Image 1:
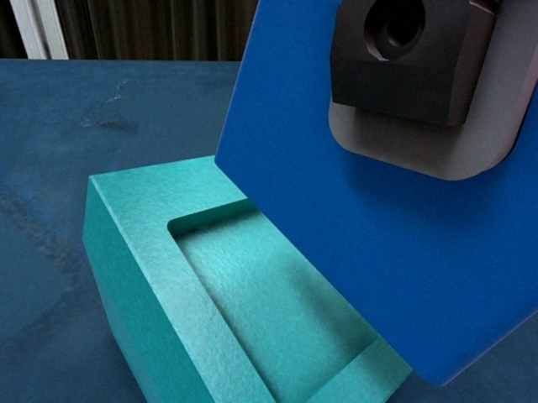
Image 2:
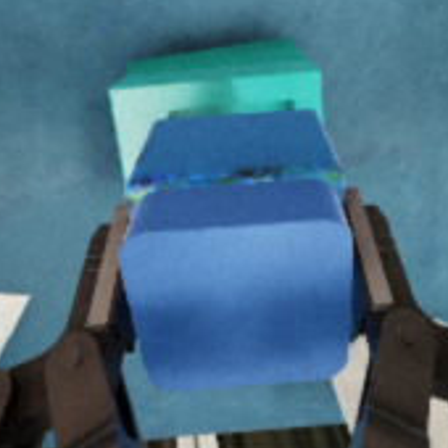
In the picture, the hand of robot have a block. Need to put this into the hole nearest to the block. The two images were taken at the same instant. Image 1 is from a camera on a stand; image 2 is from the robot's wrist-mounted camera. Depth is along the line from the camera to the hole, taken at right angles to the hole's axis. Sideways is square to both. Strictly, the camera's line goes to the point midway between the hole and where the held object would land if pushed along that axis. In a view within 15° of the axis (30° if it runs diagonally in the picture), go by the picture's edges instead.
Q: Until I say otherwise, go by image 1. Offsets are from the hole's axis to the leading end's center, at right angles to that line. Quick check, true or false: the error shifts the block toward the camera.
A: True
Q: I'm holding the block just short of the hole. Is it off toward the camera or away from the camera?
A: It's off toward the camera.
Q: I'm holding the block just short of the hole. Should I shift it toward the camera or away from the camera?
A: I should shift it away from the camera.
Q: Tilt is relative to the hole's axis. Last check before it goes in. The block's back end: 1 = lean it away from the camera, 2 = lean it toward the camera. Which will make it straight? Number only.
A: 2
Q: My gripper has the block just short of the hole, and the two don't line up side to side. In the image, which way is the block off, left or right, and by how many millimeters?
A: Right, 8 mm
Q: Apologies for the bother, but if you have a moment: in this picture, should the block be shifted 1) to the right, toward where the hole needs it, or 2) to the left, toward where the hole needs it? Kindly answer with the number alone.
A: 2
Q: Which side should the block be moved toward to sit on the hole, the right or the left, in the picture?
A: left
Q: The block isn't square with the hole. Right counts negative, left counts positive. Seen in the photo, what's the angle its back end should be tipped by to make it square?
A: -8°
